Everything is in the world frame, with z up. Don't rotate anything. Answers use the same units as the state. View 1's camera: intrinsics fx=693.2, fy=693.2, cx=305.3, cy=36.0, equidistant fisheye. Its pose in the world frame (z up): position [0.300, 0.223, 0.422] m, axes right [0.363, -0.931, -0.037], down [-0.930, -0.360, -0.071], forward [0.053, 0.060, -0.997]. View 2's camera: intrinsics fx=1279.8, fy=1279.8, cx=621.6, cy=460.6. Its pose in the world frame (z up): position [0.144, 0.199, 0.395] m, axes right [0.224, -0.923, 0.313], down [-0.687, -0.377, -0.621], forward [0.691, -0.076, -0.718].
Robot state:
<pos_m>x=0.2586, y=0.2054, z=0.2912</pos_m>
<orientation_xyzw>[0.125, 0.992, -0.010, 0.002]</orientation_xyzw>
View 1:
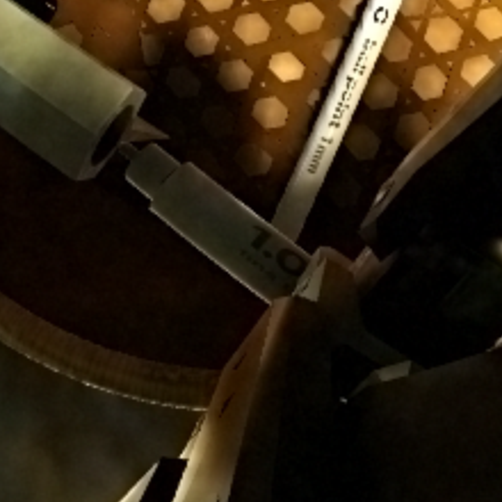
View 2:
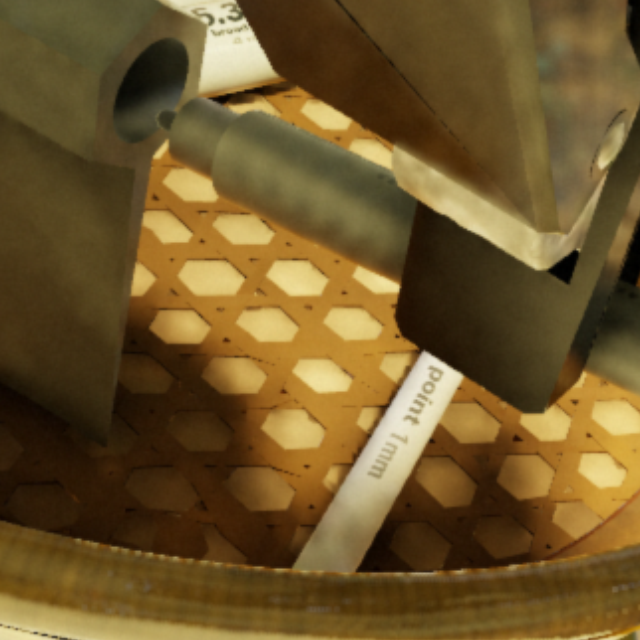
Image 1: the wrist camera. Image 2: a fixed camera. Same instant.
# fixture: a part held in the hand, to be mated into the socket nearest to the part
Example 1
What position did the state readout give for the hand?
x=0.2586, y=0.2054, z=0.2912
